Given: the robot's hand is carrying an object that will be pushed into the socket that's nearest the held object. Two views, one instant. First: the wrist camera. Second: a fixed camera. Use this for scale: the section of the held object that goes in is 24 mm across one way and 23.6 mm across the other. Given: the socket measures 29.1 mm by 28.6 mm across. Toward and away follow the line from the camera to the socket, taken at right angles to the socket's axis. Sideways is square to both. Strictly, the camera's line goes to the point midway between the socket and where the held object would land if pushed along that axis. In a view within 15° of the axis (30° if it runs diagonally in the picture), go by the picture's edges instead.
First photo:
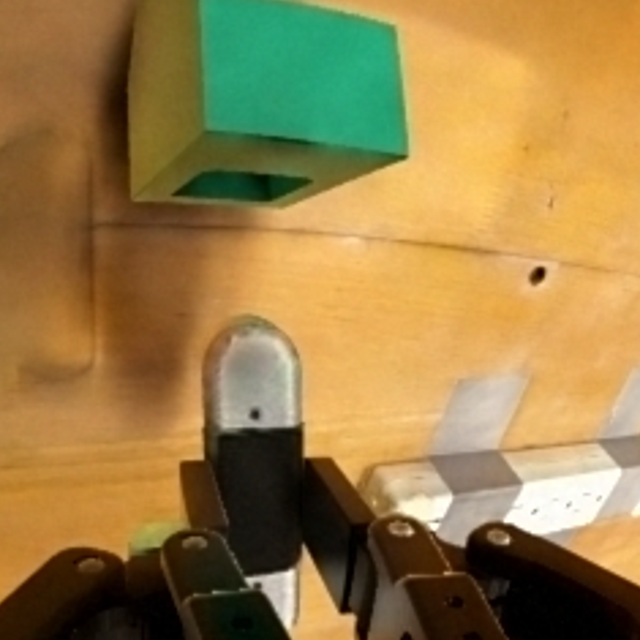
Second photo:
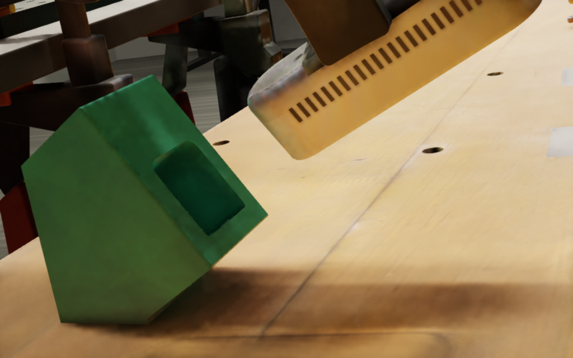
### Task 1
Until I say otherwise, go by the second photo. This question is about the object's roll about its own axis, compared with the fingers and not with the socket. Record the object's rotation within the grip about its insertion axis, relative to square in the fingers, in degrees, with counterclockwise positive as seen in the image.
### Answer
+6°

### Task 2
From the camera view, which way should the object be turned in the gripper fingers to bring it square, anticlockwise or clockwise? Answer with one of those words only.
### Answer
clockwise

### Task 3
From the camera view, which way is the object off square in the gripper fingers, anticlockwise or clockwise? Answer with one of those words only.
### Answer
anticlockwise

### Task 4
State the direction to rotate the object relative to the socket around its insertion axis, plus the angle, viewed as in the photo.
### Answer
clockwise, 18°

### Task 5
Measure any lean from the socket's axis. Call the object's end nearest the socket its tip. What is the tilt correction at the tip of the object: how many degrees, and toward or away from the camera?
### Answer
4° away from the camera

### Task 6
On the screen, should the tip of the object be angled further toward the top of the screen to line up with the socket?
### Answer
No
